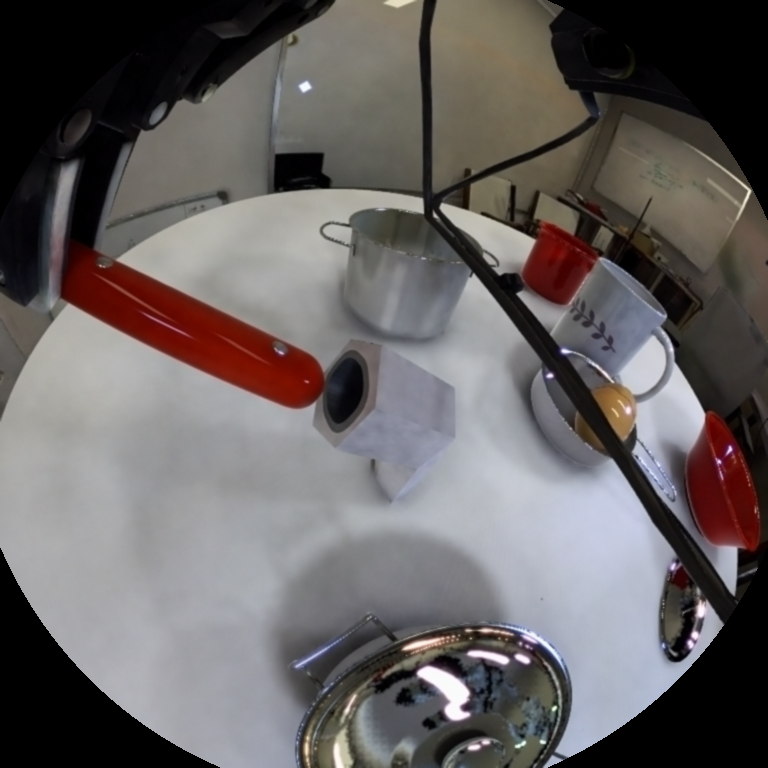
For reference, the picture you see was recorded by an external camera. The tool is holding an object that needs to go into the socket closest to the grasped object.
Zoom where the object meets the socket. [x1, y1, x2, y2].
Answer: [120, 210, 430, 520]
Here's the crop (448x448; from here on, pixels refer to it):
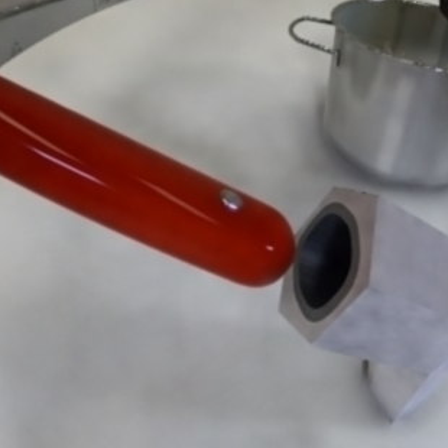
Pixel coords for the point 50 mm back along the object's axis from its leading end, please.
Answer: (47, 151)
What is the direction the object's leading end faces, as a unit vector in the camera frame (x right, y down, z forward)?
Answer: [0.72, 0.35, 0.60]
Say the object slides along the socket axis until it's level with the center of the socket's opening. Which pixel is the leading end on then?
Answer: (311, 266)
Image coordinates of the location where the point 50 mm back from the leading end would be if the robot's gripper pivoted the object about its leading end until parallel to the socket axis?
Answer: (45, 155)
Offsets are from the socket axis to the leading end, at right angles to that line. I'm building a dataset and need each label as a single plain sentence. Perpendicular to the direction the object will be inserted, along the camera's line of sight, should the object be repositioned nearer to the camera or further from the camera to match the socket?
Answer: It should be repositioned nearer to the camera.
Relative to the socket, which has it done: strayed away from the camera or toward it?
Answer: away
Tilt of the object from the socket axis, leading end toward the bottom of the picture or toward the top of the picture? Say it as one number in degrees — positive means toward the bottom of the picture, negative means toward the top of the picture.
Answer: +1
